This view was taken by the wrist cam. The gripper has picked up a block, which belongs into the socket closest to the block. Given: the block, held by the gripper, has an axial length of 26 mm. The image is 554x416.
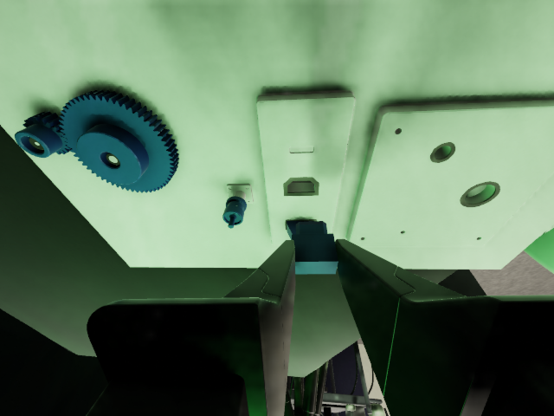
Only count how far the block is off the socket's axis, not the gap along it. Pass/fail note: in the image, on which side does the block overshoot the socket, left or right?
Right
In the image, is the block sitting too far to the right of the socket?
Yes
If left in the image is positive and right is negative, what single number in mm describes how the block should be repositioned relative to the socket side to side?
+3.8 mm
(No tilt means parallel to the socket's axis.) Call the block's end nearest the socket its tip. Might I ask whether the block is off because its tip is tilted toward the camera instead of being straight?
Yes
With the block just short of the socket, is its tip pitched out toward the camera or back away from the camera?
Out toward the camera
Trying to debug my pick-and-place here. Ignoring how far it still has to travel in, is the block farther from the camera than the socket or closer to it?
Farther
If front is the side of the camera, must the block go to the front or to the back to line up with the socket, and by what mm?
To the front, 2.6 mm.
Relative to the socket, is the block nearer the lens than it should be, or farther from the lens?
Farther
